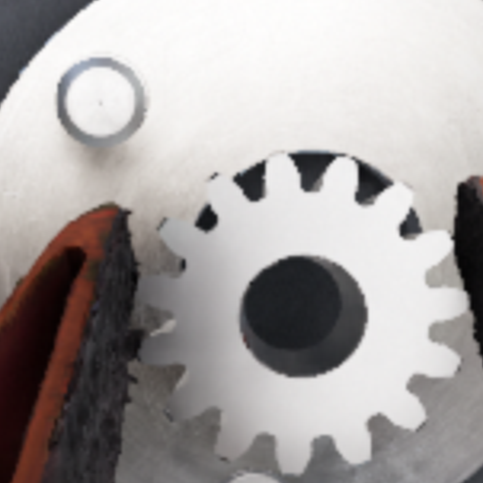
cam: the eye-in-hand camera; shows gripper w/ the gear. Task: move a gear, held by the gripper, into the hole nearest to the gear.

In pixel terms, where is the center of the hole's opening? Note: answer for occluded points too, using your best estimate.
(308, 275)
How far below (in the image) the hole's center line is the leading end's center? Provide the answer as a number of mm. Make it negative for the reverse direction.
-3.9
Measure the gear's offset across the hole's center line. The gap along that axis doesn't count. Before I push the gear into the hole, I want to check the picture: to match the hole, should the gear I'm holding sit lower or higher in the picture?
lower
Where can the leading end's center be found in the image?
(292, 303)
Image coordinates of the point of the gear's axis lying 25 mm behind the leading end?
(303, 316)
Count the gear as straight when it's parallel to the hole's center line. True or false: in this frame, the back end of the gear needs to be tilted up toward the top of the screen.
False
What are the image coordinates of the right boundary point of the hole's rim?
(425, 264)
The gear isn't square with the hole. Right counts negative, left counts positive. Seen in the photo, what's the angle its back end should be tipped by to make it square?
-11°
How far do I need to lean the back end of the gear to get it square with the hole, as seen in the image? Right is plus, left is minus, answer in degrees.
11°
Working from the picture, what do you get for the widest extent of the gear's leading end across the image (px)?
268 px
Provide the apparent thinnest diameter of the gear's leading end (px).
257 px
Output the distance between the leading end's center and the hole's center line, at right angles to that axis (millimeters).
11.5 mm
